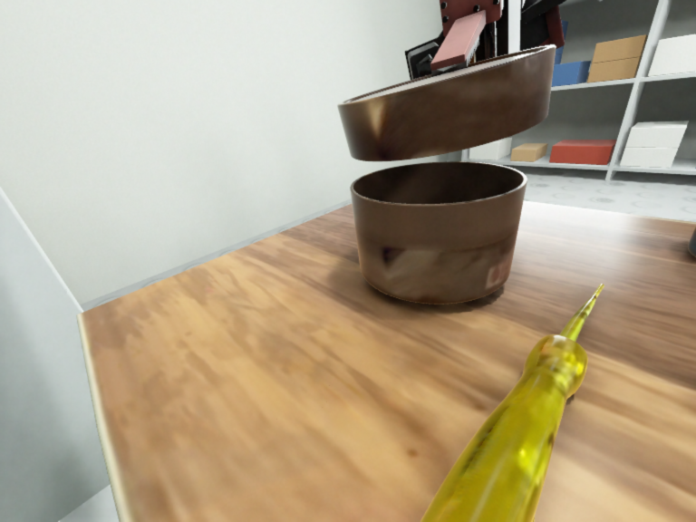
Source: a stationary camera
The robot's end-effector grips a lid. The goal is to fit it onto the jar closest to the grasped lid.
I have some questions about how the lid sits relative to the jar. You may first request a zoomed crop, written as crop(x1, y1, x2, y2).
crop(280, 0, 660, 380)
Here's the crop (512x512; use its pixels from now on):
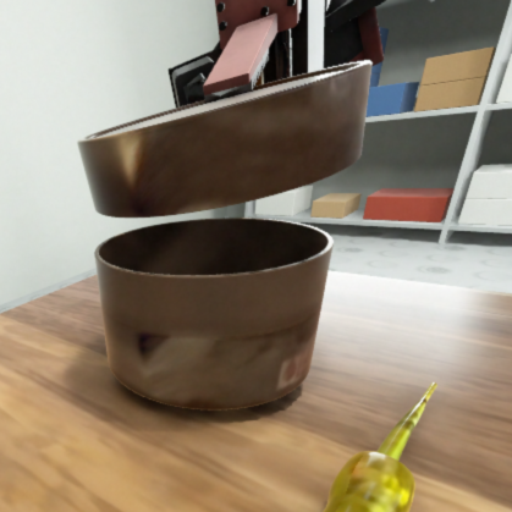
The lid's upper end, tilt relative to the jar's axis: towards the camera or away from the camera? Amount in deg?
towards, 4 degrees
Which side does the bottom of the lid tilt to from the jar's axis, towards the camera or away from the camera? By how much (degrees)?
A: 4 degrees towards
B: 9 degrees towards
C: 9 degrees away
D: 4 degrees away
D
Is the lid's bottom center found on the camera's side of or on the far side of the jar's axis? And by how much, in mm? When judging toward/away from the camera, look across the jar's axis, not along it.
camera's side, 2.6 mm
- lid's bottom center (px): (213, 177)
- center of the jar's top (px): (204, 240)
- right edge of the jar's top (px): (331, 234)
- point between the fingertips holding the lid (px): (231, 129)
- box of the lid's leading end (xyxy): [95, 143, 360, 218]
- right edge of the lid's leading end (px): (357, 147)
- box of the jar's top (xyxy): [94, 217, 334, 277]
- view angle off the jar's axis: 76 degrees
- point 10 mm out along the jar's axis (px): (205, 216)
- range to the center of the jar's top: 18.6 cm
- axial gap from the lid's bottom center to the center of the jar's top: 25.4 mm
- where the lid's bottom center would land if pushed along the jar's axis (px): (211, 242)
